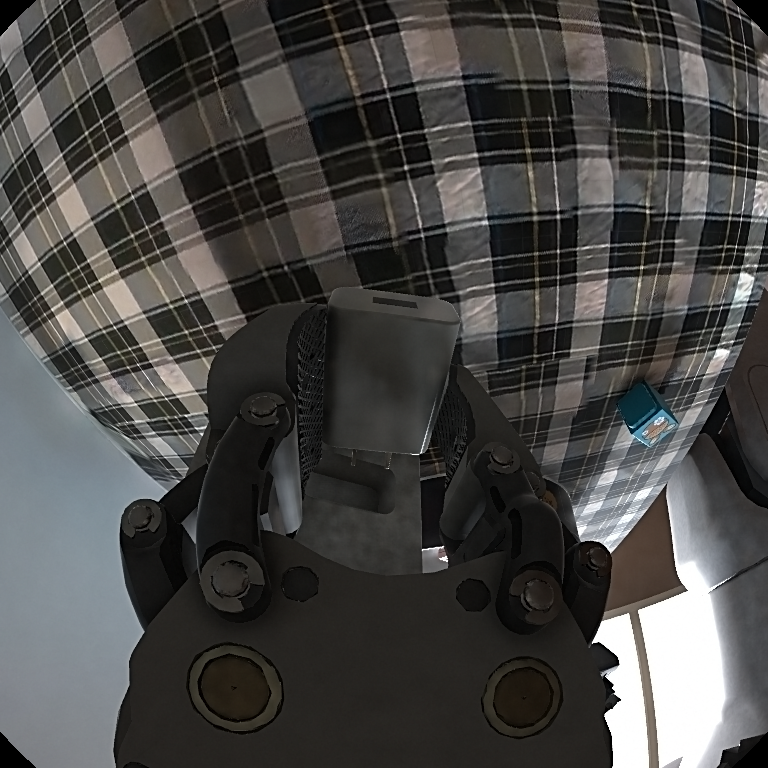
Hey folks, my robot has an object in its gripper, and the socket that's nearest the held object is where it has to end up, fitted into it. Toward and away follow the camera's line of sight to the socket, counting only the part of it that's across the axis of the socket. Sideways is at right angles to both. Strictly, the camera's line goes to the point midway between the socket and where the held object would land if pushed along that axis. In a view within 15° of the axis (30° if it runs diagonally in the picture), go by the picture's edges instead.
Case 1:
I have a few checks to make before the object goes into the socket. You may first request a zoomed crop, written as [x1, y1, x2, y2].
[170, 210, 520, 560]
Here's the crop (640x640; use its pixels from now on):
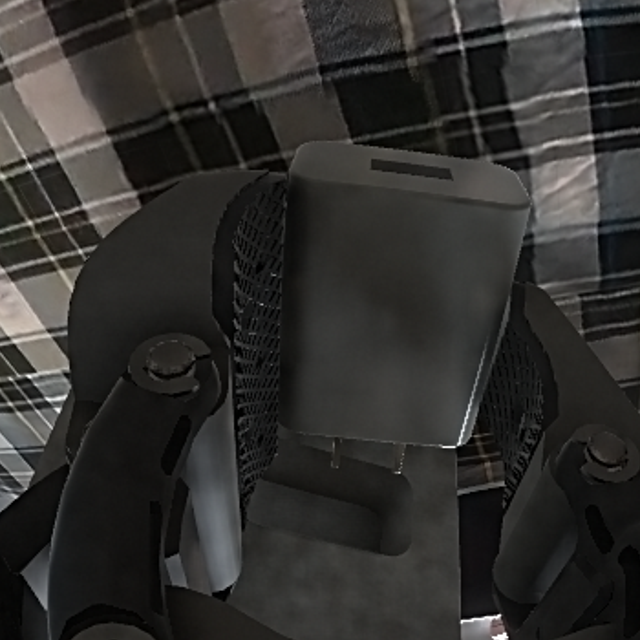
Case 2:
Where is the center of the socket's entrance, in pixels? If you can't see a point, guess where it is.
[329, 495]
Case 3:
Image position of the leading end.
[365, 464]
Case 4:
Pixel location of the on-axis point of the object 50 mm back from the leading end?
[399, 247]
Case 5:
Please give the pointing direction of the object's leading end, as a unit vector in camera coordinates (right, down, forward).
[-0.13, 0.84, 0.52]
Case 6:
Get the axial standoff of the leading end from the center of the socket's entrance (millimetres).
9 mm
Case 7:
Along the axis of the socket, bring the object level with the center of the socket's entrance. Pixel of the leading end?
[350, 484]
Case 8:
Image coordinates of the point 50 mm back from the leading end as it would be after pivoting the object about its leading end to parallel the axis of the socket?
[480, 297]
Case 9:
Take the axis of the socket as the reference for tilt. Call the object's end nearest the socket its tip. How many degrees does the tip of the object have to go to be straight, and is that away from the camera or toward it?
4°, away from the camera
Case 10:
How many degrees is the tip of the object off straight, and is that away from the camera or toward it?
4°, toward the camera
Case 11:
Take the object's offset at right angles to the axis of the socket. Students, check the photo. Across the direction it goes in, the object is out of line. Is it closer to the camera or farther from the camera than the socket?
Farther
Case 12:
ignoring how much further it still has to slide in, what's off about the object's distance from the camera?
it's too far
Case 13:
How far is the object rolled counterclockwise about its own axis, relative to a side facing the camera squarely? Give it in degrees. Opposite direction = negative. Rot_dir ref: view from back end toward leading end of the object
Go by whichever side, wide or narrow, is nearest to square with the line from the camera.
5
